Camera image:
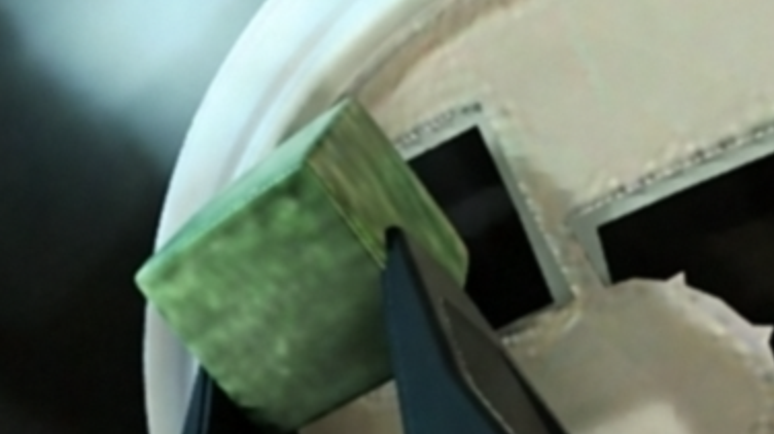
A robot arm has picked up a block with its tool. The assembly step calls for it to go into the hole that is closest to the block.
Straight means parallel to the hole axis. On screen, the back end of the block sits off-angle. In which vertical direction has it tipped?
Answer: Down

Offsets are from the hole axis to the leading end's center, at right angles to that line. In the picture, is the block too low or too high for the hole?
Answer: It's too high in the picture.

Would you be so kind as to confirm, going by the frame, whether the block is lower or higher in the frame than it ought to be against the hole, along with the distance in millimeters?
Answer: Higher, 5.6 mm

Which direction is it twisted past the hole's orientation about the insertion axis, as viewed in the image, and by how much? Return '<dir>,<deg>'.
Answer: counterclockwise,3.8

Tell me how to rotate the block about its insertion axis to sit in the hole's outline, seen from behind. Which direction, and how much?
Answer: Clockwise, 3.8 degrees

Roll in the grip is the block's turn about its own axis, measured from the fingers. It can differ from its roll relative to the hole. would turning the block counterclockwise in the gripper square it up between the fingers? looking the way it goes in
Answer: yes

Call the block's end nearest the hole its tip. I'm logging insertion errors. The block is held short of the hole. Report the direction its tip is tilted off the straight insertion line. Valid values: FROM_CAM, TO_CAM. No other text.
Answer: FROM_CAM

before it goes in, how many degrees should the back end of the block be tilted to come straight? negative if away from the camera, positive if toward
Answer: -8.3°

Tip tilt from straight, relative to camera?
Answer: 8.3° away from the camera.

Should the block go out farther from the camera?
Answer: No

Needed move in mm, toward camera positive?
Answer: 8.1 mm
